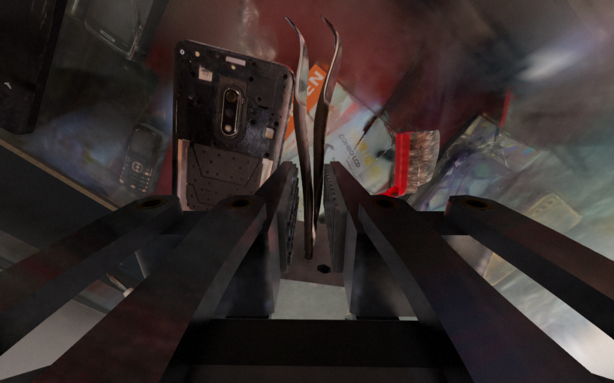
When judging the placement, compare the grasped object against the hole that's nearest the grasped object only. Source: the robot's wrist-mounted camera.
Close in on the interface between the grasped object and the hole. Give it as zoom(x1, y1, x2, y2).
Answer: zoom(260, 200, 360, 300)
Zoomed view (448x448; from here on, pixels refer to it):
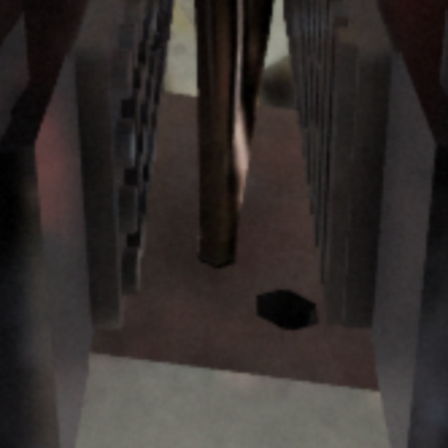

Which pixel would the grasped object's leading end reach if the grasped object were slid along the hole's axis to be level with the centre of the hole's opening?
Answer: (215, 265)

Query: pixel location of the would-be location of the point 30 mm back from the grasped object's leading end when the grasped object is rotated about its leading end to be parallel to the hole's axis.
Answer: (255, 48)

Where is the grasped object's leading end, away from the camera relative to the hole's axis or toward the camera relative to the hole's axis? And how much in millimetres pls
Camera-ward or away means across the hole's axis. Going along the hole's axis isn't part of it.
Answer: Away, 5.1 mm

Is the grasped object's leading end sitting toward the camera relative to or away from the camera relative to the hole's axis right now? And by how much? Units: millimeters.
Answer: Away, 5.1 mm

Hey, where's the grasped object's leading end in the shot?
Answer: (217, 256)

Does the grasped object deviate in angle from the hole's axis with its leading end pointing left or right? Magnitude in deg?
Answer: Right, 7 degrees

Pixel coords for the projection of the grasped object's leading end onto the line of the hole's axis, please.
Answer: (288, 299)

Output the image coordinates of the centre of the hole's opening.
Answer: (286, 309)
